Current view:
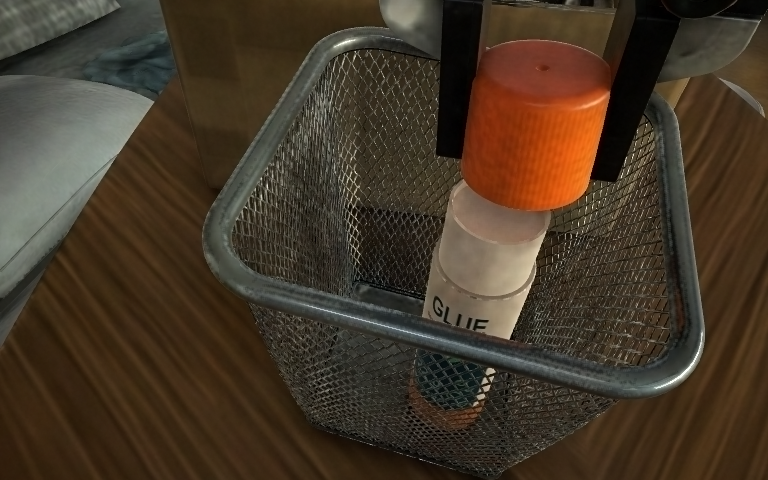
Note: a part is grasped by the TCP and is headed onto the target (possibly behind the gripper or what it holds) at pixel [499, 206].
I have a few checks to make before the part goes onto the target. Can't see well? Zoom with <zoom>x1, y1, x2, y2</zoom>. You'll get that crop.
<zoom>380, 0, 690, 310</zoom>
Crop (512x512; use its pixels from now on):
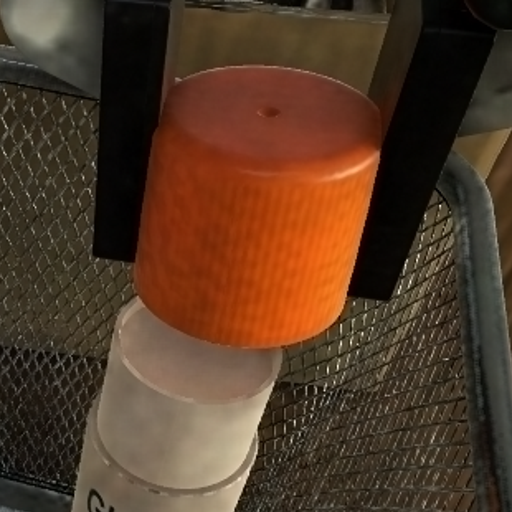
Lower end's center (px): (237, 282)
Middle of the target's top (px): (197, 341)
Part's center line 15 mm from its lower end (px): (255, 183)
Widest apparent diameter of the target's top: 170 px
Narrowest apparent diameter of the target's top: 116 px
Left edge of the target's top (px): (116, 318)
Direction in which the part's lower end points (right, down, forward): [0.02, 0.73, 0.69]
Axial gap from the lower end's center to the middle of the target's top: 11 mm
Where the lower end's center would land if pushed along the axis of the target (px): (219, 338)
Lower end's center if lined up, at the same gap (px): (213, 285)
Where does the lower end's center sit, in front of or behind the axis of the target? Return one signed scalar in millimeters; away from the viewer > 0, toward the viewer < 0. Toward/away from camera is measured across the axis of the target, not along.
2
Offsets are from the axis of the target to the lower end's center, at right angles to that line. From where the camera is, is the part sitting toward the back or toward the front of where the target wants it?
back
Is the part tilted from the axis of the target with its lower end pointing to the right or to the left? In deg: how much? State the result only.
5 degrees right
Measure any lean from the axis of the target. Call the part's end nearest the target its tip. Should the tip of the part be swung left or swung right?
It should be swung left.
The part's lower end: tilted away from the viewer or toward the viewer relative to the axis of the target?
Toward
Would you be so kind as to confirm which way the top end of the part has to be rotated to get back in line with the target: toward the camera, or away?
Toward
